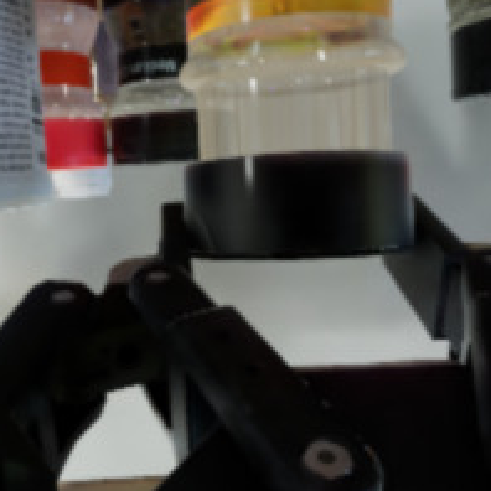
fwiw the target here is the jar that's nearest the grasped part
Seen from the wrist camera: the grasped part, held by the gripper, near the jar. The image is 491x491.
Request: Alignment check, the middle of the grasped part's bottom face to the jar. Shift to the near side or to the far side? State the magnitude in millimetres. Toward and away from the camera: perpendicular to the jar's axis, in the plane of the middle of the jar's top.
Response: Unclear from this view: somewhere between 7.0 mm to the near side and 14.0 mm to the far side. A closer look or another angle would help.
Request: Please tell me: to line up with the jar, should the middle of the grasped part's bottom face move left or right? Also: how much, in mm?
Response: Right, 0.3 mm
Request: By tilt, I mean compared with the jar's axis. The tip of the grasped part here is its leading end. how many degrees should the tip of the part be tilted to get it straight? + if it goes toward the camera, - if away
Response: +5°
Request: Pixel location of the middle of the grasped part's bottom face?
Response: (292, 163)
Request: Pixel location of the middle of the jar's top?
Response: (289, 85)
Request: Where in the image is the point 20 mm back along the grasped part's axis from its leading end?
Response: (295, 243)
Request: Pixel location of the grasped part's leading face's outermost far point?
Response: (292, 171)
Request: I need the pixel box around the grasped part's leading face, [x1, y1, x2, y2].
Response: [182, 149, 410, 173]
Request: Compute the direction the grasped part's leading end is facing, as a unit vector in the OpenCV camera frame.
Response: [-0.04, -1.00, 0.03]
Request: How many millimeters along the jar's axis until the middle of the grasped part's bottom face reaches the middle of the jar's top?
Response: 19.4 mm
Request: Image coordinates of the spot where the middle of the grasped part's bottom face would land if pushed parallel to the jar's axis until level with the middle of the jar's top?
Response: (288, 85)
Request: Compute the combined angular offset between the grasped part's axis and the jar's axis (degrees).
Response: 5°
